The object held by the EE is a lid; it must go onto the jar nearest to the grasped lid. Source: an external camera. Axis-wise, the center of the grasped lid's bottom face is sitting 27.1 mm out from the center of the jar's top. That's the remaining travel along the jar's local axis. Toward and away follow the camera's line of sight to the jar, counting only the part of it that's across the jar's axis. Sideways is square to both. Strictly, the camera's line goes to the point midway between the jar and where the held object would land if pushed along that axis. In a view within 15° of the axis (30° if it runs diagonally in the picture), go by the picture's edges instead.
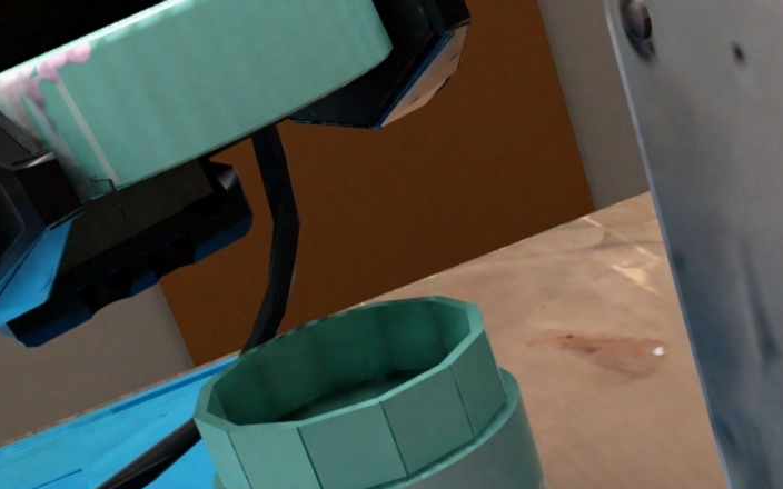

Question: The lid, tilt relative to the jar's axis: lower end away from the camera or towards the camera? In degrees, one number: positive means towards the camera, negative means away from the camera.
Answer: +5
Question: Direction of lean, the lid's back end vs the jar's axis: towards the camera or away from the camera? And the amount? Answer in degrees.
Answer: Away, 5°
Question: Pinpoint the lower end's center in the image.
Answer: [218, 126]
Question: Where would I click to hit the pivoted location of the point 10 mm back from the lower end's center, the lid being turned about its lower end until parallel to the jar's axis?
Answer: [178, 26]
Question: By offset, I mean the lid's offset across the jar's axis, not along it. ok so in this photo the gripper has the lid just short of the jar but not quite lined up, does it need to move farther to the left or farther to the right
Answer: farther to the right
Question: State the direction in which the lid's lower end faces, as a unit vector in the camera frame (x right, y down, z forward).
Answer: [0.36, 0.84, 0.40]
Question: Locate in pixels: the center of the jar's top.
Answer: [340, 358]
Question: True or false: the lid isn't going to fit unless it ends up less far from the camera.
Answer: False
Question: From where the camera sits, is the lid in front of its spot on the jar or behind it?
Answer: in front
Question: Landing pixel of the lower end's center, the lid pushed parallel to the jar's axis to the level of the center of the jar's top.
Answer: [313, 370]
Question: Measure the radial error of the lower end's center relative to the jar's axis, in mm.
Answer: 3 mm
